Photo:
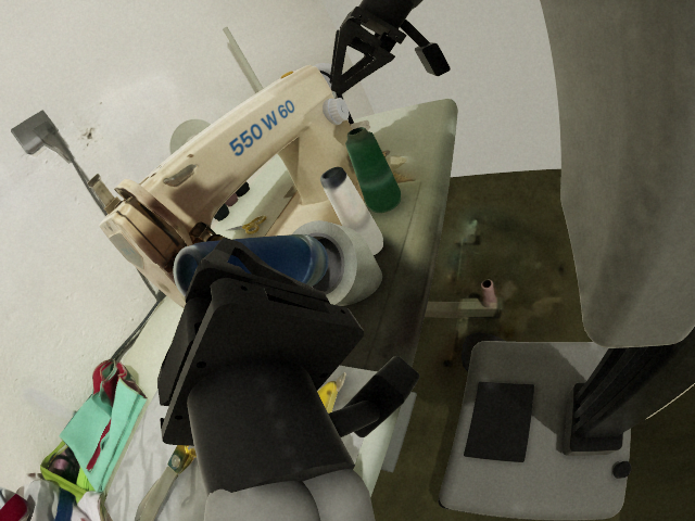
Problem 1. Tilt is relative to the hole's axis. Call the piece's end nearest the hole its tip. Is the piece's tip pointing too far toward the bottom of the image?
No
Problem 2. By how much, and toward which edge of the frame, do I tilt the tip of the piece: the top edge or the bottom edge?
4° toward the bottom edge
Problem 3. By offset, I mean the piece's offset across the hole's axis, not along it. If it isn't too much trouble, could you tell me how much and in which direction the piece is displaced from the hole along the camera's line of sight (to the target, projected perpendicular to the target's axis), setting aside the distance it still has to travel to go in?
7.0 mm away from the camera
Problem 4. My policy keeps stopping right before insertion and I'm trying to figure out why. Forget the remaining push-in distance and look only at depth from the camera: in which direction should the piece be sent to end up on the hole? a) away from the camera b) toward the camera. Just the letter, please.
b
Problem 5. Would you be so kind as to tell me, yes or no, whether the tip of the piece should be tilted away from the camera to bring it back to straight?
No
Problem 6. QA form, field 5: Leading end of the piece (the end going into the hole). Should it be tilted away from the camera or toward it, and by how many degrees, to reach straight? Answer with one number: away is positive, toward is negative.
-3°
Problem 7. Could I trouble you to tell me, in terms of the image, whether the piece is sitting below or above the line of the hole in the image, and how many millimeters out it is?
Above, 3.6 mm
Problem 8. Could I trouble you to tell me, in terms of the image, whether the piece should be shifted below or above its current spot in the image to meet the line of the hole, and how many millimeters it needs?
Below, 3.6 mm
